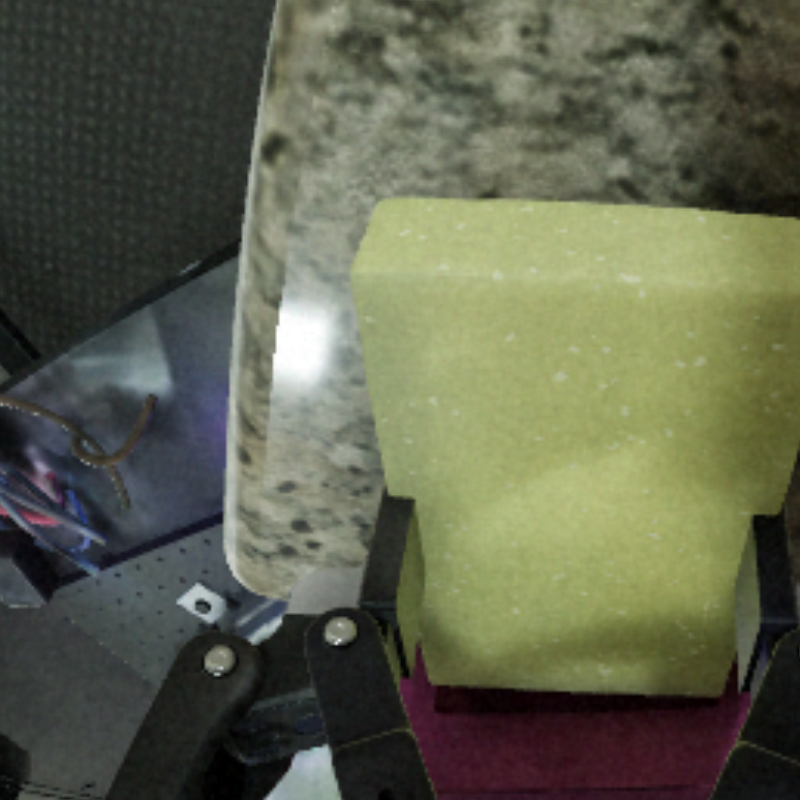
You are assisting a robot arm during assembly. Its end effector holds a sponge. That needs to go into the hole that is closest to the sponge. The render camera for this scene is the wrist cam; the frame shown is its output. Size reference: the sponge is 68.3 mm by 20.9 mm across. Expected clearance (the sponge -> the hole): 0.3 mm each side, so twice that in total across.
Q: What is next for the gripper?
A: Swing the sponge's tail end 7° left and 5° to the far side, pivoting on its leading end. Shift the sponge 0.17 cm to the near side. Then guide it straight in.
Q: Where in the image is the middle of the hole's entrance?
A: (578, 673)
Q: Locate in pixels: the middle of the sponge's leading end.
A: (576, 656)
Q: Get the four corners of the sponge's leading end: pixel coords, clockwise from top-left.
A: (438, 613), (717, 625), (722, 700), (428, 687)
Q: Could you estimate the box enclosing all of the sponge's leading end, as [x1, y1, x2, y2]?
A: [428, 613, 722, 700]
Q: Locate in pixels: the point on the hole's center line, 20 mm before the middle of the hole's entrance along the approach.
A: (569, 624)
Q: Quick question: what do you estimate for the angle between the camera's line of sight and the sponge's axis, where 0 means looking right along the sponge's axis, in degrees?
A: 31
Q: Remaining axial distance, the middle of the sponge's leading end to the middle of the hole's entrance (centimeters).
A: 0.47 cm
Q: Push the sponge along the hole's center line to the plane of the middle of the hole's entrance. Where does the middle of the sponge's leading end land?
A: (578, 667)
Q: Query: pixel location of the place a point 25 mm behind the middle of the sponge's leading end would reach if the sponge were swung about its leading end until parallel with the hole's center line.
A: (564, 591)
